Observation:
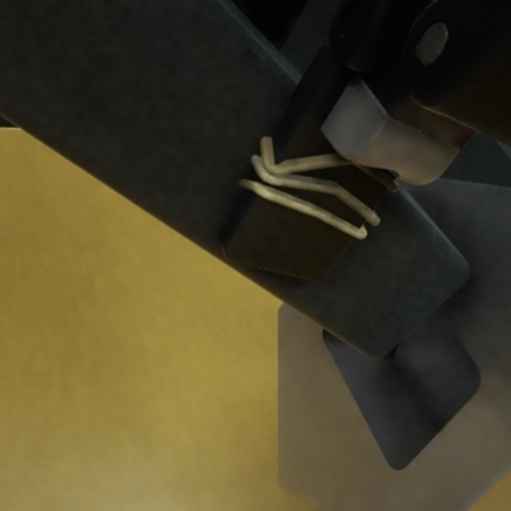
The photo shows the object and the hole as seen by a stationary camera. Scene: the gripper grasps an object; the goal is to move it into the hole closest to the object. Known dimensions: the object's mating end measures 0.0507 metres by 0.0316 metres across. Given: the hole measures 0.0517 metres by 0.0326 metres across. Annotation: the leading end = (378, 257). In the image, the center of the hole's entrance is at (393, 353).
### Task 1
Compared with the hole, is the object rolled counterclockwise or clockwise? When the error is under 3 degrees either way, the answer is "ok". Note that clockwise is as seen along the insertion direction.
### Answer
ok
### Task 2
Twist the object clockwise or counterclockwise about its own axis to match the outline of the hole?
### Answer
Clockwise
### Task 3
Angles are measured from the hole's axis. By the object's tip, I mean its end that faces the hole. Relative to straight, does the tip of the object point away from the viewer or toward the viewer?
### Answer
away
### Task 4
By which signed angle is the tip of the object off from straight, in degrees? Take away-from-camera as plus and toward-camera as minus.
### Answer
+10°
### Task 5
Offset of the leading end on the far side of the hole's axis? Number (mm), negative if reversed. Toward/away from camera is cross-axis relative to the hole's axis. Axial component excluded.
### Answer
10.4
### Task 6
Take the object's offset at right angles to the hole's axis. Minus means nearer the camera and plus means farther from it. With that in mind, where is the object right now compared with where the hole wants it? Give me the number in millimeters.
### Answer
+10.4 mm
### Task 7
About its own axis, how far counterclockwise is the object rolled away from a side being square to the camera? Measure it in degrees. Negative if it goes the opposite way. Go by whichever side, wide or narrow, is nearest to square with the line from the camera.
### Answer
-9
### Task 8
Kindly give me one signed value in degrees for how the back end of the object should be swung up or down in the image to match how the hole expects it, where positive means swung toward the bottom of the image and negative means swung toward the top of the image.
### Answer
+10°
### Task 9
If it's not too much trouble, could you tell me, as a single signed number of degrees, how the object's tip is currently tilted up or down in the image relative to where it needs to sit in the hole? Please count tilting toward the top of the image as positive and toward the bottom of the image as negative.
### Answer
-10°
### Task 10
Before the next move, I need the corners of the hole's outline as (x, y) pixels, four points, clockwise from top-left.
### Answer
(392, 239), (488, 382), (395, 477), (317, 329)
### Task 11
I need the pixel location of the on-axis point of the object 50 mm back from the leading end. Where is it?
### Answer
(254, 148)
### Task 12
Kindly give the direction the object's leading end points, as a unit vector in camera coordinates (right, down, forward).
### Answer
[0.49, 0.31, 0.81]
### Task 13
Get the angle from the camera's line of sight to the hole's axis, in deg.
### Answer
45 degrees
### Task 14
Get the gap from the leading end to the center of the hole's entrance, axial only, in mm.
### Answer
6.3 mm
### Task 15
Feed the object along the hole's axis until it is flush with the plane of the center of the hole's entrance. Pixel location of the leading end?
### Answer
(396, 265)
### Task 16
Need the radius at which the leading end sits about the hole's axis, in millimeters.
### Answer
23.0 mm
